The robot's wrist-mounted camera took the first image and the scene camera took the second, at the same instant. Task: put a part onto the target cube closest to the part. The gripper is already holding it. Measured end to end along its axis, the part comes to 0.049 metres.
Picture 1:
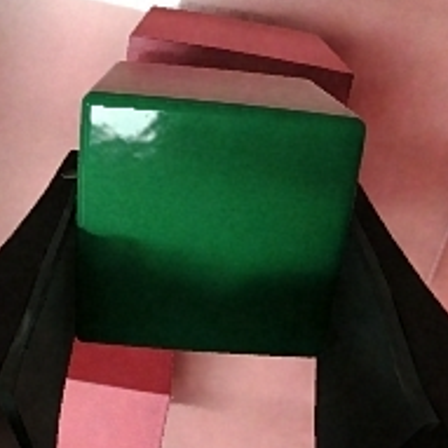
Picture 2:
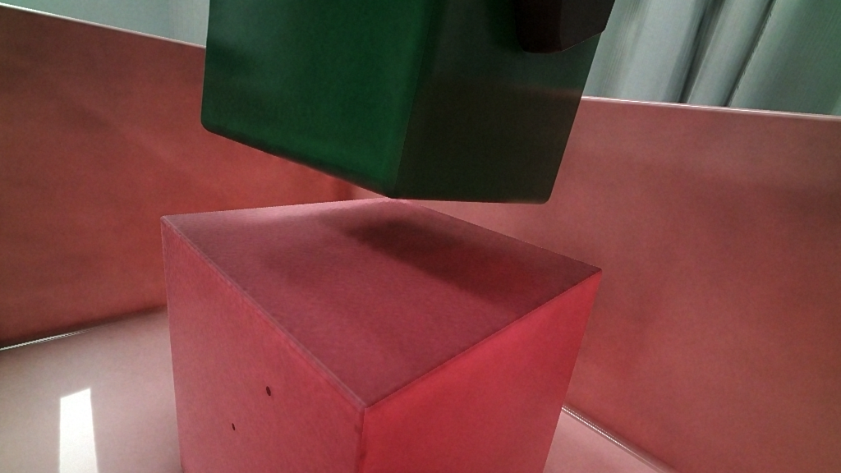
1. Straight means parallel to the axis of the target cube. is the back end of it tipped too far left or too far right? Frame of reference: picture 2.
right

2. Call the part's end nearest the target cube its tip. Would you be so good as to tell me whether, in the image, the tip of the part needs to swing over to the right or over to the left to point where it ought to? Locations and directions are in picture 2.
It needs to swing 5° over to the right.

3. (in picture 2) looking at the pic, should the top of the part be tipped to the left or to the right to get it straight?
left

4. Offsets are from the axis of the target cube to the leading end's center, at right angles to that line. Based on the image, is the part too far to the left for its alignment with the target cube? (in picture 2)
Yes

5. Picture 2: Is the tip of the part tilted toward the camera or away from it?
toward

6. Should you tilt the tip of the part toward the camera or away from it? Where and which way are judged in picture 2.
away

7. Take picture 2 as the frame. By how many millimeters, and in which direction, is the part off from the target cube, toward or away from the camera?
5.5 mm away from the camera

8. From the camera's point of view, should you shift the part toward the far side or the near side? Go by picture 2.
The near side
